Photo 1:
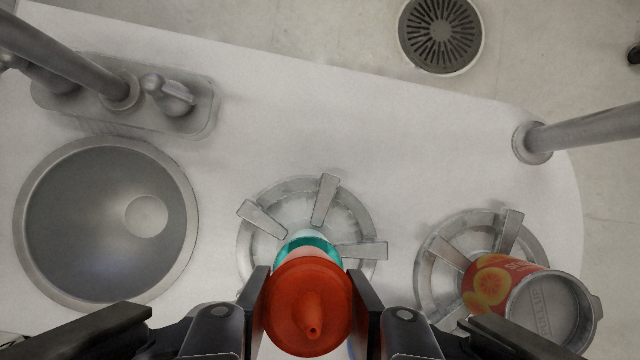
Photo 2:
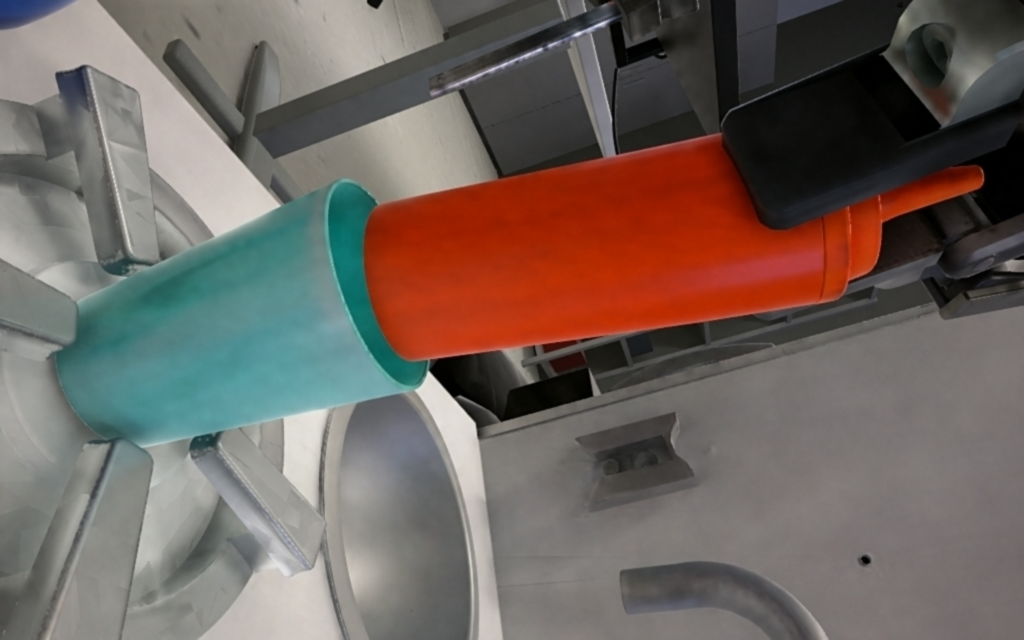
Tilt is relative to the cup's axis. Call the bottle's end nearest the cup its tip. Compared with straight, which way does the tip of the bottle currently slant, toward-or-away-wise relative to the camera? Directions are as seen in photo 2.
Away from the camera

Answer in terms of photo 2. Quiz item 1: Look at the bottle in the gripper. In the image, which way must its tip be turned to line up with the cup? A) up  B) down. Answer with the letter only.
B

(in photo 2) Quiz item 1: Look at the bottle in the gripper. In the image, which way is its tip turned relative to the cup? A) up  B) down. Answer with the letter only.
A

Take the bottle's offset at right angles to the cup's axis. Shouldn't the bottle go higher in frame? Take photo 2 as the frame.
Yes
